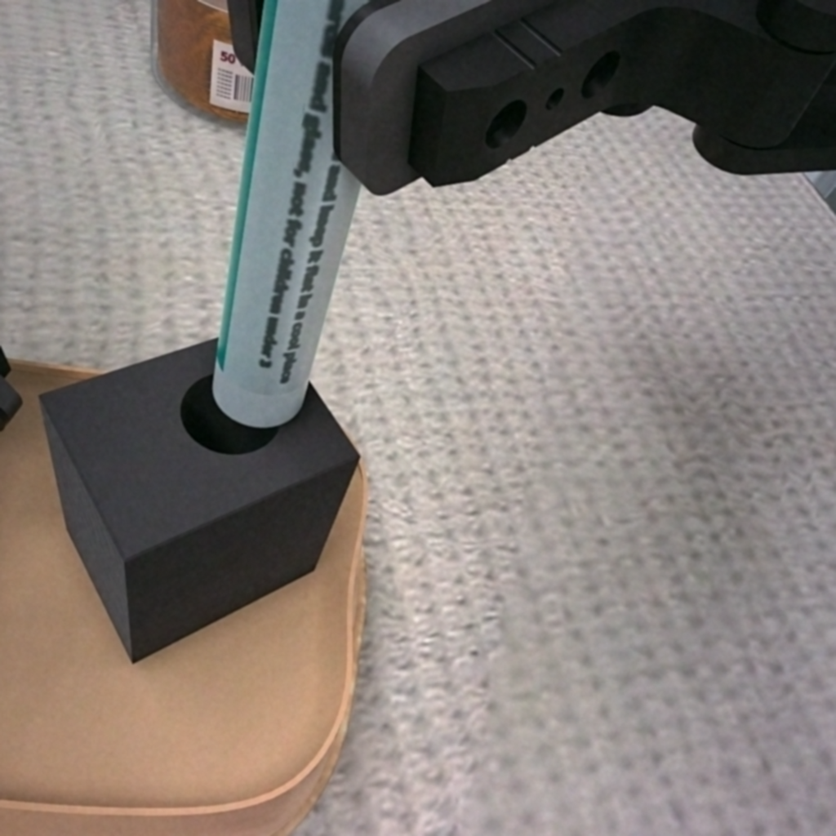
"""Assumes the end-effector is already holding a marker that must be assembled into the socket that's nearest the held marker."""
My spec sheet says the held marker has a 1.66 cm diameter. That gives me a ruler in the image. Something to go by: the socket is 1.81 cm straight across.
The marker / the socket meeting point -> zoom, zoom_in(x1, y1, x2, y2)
zoom_in(20, 10, 490, 480)
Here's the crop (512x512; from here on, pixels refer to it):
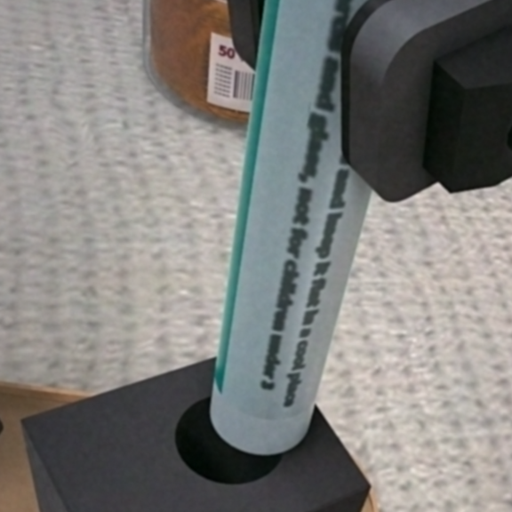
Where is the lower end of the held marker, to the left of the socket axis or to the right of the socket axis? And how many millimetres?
Right, 4 mm
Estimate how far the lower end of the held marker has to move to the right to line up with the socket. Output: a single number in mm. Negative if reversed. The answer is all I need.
-4
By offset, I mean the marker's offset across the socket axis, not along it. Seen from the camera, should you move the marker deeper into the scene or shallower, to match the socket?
Shallower
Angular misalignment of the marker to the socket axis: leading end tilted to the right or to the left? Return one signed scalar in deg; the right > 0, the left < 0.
-1
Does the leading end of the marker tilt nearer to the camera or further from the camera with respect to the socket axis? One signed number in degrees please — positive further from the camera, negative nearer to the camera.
-3
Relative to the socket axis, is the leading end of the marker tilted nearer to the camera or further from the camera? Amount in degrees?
Nearer, 3°
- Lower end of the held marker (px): (260, 416)
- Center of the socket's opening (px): (231, 437)
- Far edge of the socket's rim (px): (238, 395)
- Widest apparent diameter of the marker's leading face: 99 px
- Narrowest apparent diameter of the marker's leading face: 76 px
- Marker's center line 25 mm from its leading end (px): (281, 313)
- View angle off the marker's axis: 39°
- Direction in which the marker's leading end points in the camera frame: [-0.28, 0.59, 0.76]
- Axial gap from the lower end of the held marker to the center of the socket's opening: 1 mm
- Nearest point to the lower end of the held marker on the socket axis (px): (231, 435)
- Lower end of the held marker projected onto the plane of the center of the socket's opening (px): (259, 419)
